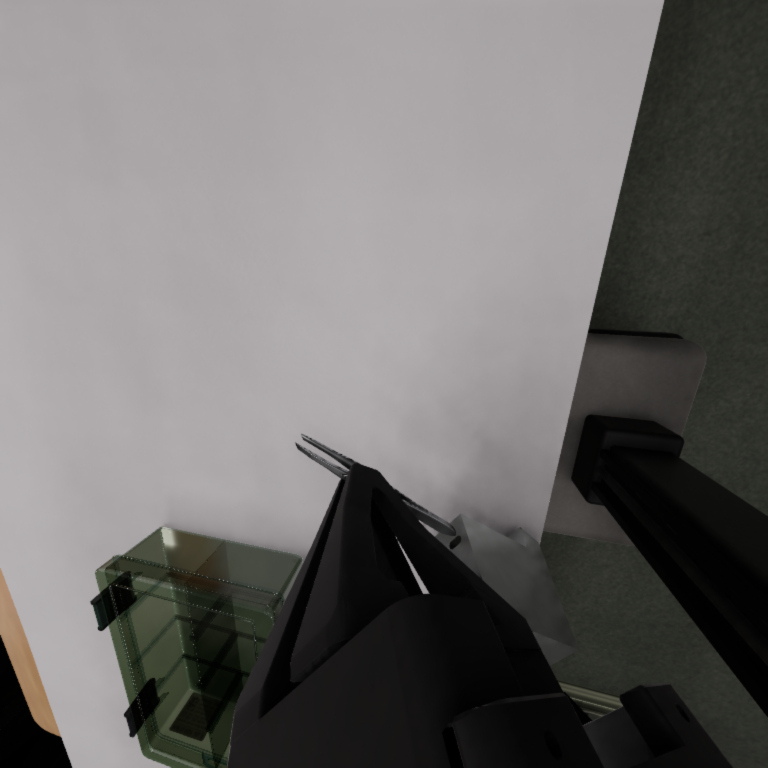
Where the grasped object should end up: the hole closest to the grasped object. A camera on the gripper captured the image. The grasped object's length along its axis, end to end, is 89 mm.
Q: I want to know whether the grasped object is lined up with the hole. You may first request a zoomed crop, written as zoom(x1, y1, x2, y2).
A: zoom(390, 480, 490, 580)
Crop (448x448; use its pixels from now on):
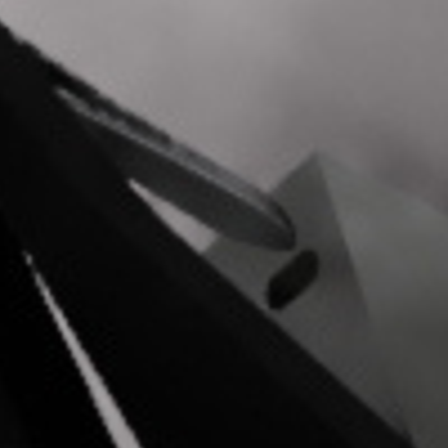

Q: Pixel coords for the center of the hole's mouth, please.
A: (292, 280)

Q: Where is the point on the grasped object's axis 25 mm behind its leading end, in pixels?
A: (107, 132)

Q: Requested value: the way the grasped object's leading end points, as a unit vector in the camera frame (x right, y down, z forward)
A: [0.82, 0.55, 0.16]

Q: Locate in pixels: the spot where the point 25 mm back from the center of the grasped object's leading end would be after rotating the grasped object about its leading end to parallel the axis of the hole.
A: (112, 155)

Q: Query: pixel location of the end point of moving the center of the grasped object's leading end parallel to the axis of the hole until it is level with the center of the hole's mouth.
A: (298, 246)

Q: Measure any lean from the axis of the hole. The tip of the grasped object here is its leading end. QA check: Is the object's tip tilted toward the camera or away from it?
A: The tip is tilted 6° toward the camera.

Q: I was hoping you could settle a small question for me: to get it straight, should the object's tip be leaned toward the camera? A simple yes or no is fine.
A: No

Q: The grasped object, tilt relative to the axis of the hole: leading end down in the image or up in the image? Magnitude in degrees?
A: Down, 4 deg

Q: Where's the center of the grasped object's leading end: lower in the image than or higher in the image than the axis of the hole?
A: Higher

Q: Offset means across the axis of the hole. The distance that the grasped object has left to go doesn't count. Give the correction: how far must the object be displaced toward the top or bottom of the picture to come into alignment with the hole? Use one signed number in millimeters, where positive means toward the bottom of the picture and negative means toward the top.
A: +3.4 mm

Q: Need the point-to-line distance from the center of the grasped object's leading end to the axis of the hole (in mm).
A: 3.5 mm
